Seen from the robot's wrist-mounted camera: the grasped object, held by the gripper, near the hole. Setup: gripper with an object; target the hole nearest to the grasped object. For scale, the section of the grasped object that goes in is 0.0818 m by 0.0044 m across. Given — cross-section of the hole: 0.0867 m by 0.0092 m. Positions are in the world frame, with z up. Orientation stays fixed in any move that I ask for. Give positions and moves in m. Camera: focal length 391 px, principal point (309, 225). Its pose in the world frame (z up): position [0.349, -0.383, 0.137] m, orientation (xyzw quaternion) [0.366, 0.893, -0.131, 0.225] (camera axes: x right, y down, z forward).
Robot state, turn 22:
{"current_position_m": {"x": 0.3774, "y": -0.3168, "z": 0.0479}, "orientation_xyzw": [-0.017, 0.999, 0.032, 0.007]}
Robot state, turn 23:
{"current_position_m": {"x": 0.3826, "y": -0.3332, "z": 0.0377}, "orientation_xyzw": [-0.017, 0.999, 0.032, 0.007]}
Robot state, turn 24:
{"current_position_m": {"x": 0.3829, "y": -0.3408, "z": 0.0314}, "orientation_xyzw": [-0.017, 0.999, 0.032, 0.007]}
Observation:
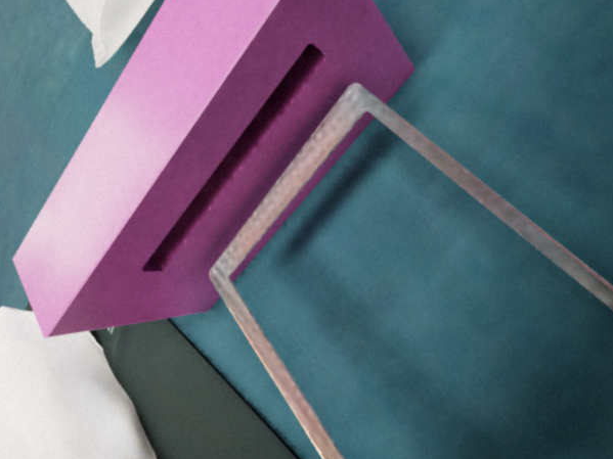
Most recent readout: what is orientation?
[-0.017, 0.999, 0.032, 0.007]

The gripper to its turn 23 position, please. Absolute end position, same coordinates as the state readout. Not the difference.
{"x": 0.3826, "y": -0.3332, "z": 0.0377}
